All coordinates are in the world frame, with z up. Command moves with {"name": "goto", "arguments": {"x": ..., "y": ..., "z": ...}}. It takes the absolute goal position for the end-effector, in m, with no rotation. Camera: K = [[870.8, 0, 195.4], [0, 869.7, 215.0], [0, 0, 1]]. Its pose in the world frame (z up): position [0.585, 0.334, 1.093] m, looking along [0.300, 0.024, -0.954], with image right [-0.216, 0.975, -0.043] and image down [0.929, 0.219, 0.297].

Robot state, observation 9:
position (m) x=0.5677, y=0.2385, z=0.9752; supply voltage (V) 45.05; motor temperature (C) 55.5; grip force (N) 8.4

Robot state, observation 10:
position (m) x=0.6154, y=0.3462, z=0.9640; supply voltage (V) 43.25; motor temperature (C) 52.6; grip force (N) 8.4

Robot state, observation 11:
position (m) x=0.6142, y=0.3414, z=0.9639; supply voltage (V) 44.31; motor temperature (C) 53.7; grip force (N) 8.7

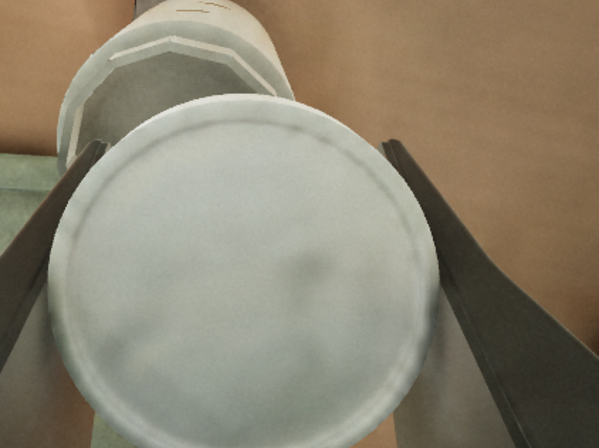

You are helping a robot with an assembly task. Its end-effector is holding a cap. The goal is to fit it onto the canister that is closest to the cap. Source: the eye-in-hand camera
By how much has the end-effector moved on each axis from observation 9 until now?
x=0.0465, y=0.1029, z=-0.0113

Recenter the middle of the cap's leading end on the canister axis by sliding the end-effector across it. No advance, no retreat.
{"name": "goto", "arguments": {"x": 0.6109, "y": 0.3305, "z": 0.9639}}
